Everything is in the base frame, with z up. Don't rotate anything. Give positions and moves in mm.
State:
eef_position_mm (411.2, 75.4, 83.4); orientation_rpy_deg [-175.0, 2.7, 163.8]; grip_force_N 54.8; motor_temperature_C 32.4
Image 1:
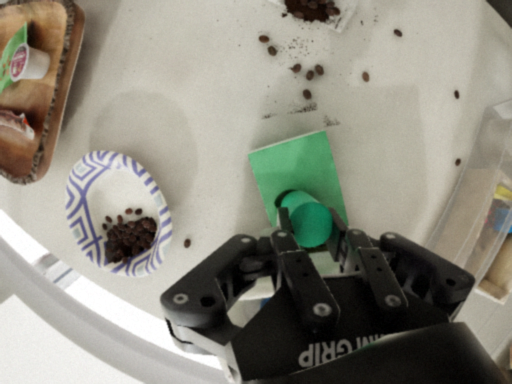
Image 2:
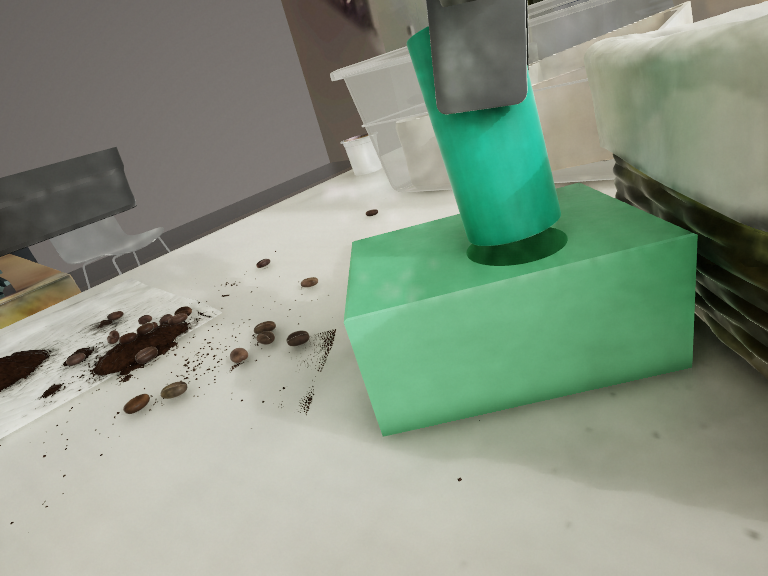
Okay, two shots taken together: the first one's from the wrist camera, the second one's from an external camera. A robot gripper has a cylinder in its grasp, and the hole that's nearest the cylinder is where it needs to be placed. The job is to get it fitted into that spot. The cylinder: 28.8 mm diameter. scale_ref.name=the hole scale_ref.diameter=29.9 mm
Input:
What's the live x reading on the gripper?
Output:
411.2 mm
